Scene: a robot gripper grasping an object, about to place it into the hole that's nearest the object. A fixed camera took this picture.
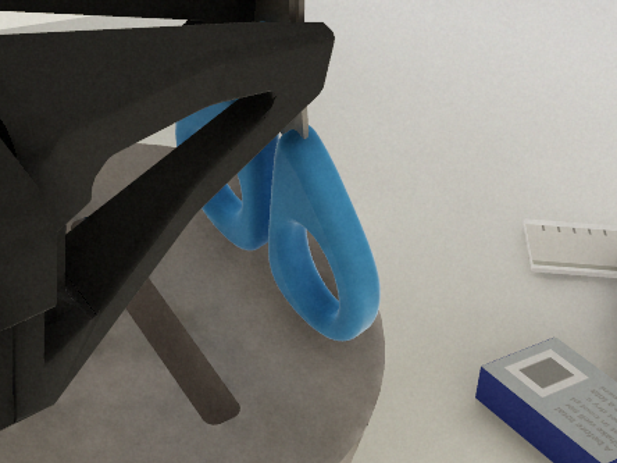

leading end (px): (273, 268)
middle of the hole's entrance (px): (152, 314)
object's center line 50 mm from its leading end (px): (276, 126)
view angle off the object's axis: 33.3°
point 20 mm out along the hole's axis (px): (163, 258)

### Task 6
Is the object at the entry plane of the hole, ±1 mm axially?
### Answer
no
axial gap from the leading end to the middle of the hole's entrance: 11.8 mm
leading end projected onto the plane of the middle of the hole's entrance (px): (263, 301)

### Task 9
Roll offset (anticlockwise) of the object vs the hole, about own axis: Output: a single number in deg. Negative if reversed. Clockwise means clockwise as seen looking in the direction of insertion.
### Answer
6.1

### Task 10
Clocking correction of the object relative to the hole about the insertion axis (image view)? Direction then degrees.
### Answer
CW 6.1 deg

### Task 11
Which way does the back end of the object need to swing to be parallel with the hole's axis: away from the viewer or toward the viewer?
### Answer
away

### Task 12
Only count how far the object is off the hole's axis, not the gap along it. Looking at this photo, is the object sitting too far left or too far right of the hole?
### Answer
It's sitting too far right.

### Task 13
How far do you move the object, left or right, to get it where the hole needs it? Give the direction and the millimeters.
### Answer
24.0 mm left

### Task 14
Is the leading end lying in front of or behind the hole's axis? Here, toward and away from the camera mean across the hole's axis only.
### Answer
behind
